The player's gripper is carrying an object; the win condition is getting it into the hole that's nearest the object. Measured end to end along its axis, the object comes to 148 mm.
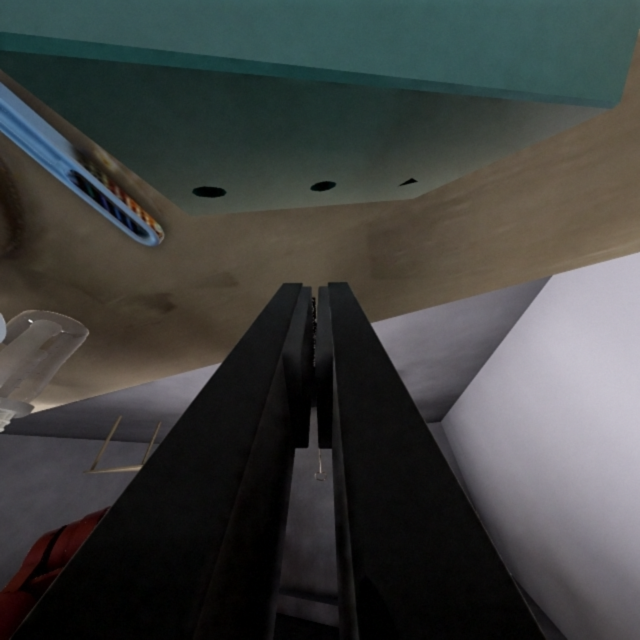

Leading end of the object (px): [313, 297]
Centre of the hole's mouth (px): [323, 186]
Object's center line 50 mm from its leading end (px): [317, 395]
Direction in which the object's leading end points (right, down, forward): [-0.02, -0.85, -0.53]
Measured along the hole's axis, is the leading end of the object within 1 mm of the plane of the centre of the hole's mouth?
No
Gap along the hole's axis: 30.3 mm
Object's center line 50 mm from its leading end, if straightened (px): [332, 417]
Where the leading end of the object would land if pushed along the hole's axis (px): [297, 190]
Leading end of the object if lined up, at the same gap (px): [336, 293]
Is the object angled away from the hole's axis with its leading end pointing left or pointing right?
Right
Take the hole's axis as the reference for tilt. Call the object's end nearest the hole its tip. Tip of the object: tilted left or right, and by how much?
Right by 7°
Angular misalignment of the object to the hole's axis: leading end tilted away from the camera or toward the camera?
Toward
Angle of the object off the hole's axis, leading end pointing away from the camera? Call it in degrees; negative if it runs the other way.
-14
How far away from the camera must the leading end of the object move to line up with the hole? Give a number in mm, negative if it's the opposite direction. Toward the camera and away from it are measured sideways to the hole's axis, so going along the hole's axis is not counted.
0.3
